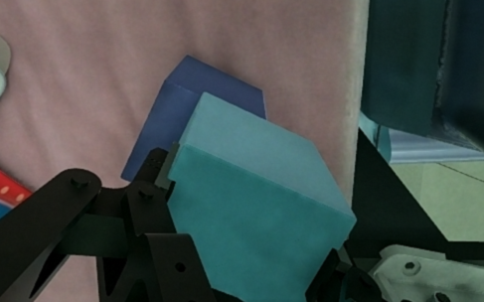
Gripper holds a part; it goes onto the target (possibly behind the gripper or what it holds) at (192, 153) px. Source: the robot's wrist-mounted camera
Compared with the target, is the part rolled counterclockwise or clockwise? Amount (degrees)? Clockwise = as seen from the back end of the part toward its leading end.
clockwise, 0.1°
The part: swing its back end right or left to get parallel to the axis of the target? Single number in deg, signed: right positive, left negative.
-1.4
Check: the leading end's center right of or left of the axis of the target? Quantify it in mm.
right, 25.2 mm
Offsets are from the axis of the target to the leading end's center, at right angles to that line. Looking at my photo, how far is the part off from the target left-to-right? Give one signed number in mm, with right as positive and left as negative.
+25.2 mm
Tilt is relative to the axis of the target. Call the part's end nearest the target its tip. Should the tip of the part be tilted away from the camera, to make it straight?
No
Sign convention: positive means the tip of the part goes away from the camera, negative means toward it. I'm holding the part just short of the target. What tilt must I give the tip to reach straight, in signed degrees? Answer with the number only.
-4.4
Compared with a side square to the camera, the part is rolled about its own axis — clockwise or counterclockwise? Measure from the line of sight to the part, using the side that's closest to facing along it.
clockwise
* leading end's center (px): [233, 168]
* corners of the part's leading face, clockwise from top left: [204, 90], [313, 141], [259, 238], [152, 194]
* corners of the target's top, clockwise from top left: [164, 78], [269, 127], [217, 219], [118, 178]
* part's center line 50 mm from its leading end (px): [232, 225]
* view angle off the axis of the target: 31.2°
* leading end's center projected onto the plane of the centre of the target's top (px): [233, 162]
